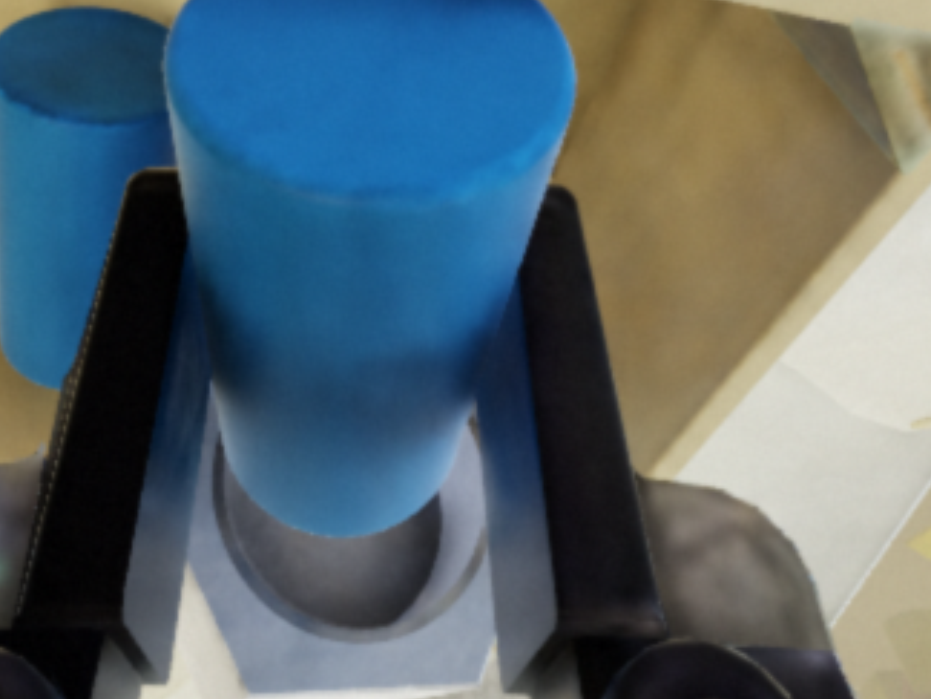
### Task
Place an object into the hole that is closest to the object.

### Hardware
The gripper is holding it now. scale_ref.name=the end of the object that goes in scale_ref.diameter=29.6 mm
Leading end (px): (341, 414)
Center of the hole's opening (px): (358, 474)
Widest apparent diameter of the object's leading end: 239 px
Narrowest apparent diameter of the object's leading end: 228 px
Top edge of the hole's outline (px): (359, 346)
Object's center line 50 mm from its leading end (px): (364, 136)
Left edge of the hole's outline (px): (223, 465)
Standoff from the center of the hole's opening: 7.8 mm
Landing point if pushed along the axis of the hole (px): (328, 433)

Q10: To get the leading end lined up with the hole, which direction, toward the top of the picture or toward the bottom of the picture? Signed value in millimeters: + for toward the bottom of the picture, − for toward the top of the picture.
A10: 4.9

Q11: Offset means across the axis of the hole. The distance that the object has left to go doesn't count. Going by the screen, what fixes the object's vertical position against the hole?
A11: Bring it lower

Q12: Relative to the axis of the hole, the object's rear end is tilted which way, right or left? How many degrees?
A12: Left, 11°

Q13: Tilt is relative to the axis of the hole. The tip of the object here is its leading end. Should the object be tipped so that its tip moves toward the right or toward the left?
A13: Its tip should move toward the left.

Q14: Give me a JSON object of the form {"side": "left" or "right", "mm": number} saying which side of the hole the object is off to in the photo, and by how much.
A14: {"side": "left", "mm": 4.1}

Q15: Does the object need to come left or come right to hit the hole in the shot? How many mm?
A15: Right, 4.1 mm

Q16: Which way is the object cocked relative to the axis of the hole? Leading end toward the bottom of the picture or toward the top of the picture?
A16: Down

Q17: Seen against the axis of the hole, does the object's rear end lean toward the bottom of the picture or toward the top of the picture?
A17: Up
